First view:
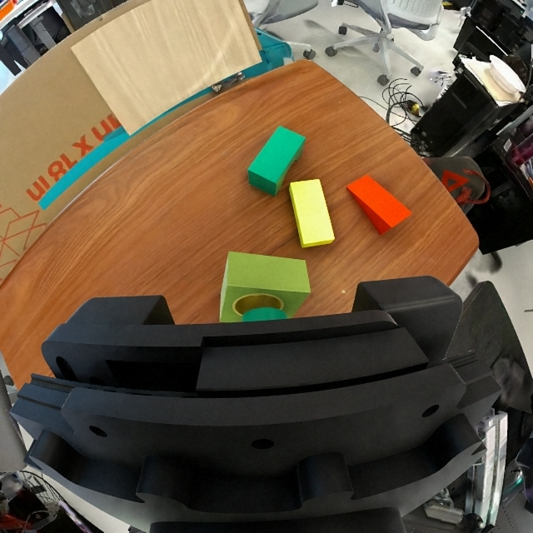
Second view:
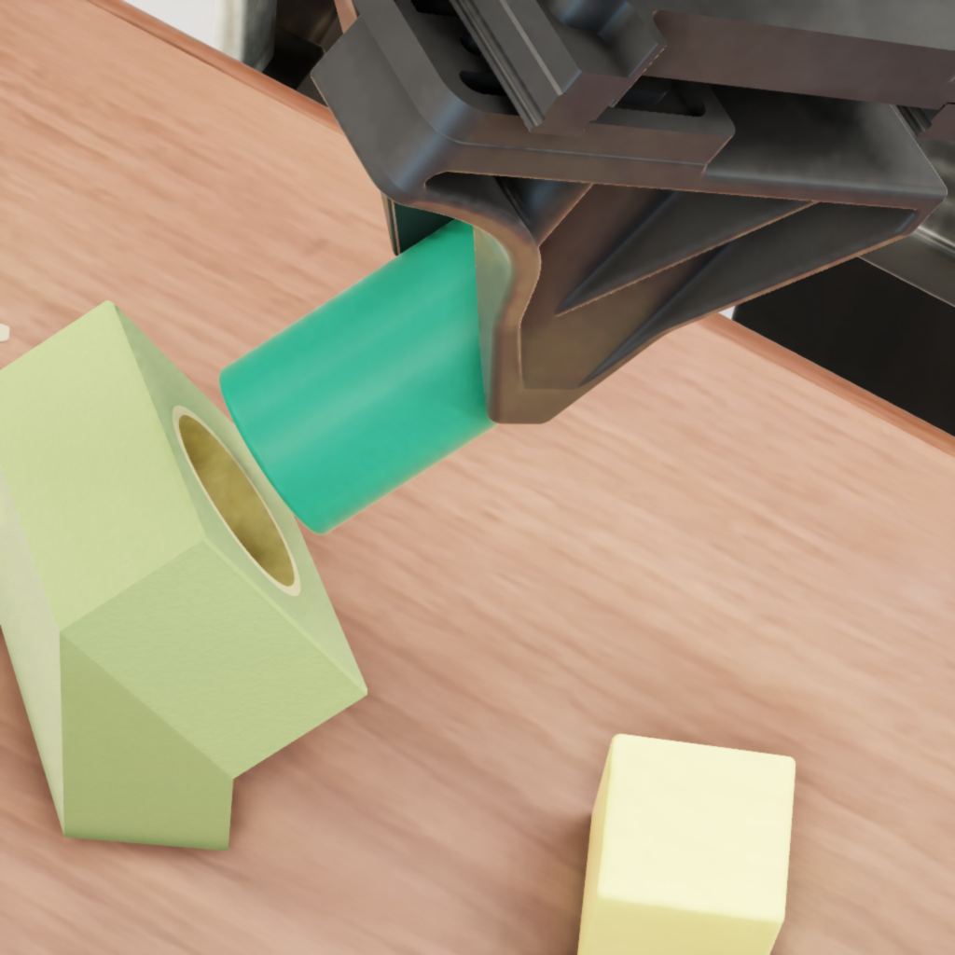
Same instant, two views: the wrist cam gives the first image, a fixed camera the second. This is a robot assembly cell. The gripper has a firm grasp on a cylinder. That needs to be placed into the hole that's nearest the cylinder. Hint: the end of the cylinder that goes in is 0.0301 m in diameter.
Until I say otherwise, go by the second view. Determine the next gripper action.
Move the cylinder 3.2 mm down in the image and 2.0 mm towards the camera. Then push it straight in.

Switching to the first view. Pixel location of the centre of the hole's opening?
[258, 306]

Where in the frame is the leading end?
[264, 317]

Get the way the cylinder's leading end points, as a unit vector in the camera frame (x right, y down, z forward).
[-0.05, -0.81, 0.58]

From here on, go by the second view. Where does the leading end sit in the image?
[269, 454]

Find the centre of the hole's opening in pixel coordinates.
[237, 500]

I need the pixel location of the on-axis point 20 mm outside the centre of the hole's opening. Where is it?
[346, 430]

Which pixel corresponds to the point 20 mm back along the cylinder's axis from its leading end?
[380, 385]

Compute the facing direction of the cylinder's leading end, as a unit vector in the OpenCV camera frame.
[-0.85, 0.52, 0.12]

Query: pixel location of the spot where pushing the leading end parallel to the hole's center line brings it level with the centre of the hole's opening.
[228, 481]

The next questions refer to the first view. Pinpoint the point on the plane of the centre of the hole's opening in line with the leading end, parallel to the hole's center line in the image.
[263, 306]

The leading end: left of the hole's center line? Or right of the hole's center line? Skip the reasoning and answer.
Right

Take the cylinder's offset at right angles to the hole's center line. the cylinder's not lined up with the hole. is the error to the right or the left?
to the right

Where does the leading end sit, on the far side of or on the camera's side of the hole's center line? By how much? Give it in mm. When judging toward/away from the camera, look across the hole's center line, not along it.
Far side, 0.3 mm
